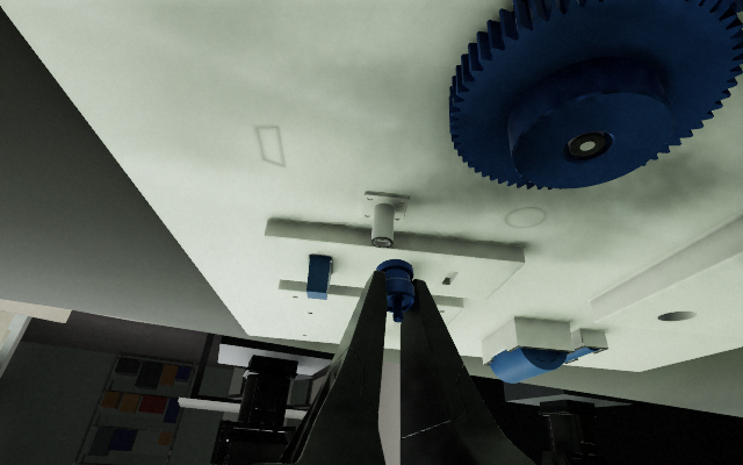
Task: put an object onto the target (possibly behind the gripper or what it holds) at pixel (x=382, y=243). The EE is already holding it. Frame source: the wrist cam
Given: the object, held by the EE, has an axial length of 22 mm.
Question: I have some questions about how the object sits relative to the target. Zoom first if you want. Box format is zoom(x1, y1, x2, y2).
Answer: zoom(300, 220, 430, 350)
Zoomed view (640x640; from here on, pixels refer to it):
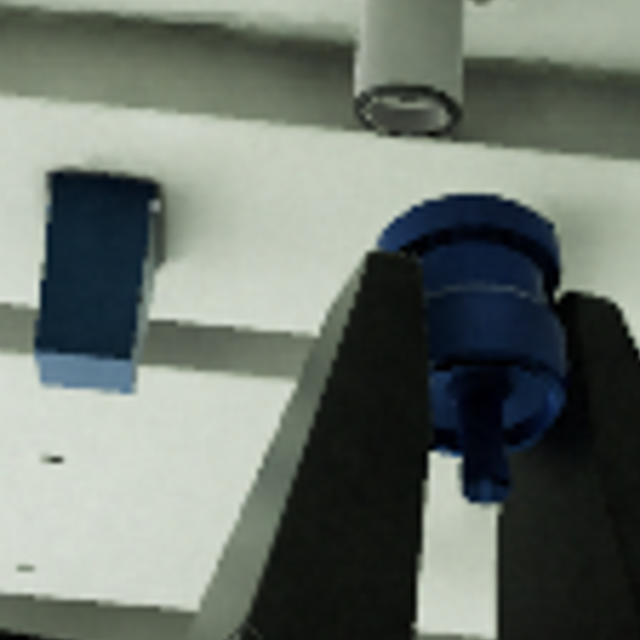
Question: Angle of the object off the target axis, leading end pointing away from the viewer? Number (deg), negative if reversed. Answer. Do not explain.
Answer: 16
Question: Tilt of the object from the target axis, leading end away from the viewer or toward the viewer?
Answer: Away
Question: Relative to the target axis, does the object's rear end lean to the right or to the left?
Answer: Right
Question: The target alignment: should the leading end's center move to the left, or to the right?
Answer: Left
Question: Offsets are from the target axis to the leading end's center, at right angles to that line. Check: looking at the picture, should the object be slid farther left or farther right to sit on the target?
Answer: Farther left
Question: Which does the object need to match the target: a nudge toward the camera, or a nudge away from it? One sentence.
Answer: It needs a nudge toward the camera.
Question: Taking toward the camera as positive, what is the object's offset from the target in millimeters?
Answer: -9.1 mm
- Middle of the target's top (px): (406, 116)
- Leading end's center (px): (466, 250)
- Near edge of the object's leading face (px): (468, 188)
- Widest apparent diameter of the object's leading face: 186 px
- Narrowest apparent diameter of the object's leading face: 117 px
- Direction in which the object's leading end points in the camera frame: [-0.02, -0.70, 0.71]
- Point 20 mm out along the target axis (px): (390, 360)
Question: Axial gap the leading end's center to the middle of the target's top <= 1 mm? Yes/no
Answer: No
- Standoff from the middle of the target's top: 0.69 cm
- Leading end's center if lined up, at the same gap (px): (401, 196)
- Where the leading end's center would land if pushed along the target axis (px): (469, 172)
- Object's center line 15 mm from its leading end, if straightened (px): (457, 431)
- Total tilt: 17°
